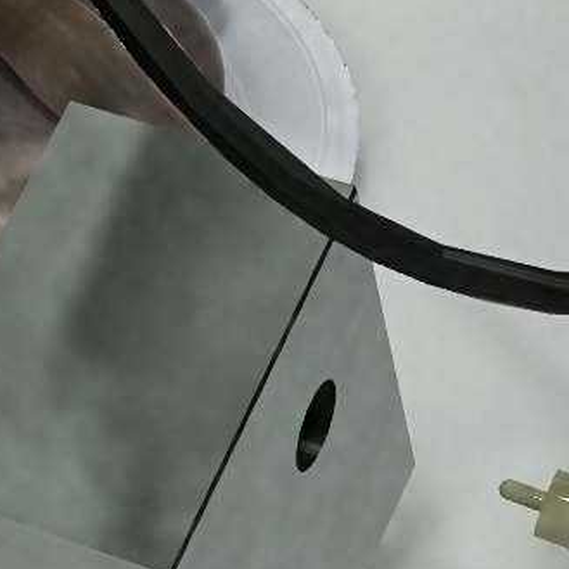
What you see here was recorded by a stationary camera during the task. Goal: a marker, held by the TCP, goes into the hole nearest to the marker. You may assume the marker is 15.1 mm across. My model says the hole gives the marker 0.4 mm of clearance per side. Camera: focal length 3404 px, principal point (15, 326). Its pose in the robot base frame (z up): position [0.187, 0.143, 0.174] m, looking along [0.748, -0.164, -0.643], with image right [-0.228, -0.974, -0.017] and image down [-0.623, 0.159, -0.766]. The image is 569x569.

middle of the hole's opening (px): (316, 425)
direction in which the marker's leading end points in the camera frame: [-0.91, -0.34, 0.24]
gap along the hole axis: 32 mm
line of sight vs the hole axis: 74°
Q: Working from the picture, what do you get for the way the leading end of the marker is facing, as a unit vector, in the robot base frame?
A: [0.60, 0.79, 0.12]
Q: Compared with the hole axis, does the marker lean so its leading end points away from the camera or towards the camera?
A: towards
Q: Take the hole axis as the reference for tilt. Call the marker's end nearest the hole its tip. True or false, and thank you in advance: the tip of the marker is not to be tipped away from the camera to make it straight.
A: False
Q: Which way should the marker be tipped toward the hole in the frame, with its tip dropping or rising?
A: dropping
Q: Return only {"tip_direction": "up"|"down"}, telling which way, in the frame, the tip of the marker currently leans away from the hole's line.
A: {"tip_direction": "up"}
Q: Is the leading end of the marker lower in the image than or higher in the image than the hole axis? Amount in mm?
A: 0 mm
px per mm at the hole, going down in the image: 6.2
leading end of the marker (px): (499, 486)
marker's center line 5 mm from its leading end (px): (529, 497)
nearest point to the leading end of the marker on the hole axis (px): (498, 485)
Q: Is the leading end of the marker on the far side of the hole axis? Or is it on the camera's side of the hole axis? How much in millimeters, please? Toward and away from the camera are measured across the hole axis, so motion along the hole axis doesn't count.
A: 1 mm to the far side
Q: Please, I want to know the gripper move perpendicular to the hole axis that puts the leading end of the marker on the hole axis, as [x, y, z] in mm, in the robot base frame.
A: [-0.4, 0.4, 0.6]
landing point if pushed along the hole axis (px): (317, 426)
